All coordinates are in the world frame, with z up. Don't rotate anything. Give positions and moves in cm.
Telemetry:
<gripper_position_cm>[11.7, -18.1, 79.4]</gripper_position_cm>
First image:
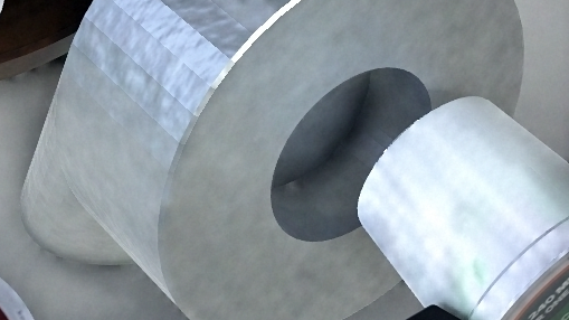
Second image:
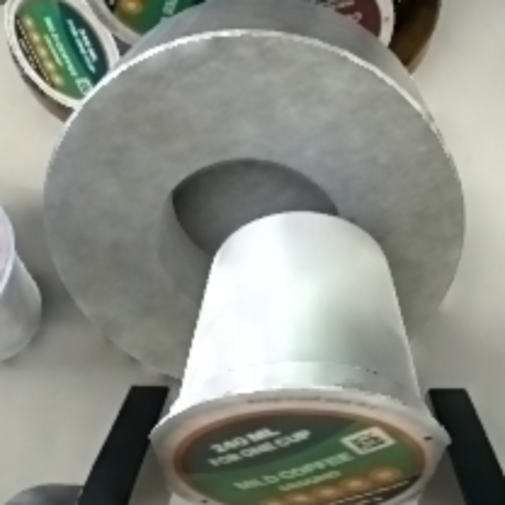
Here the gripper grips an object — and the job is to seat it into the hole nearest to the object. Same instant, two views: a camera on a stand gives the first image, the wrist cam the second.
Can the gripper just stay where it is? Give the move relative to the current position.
[0.0, 0.0, 0.0]
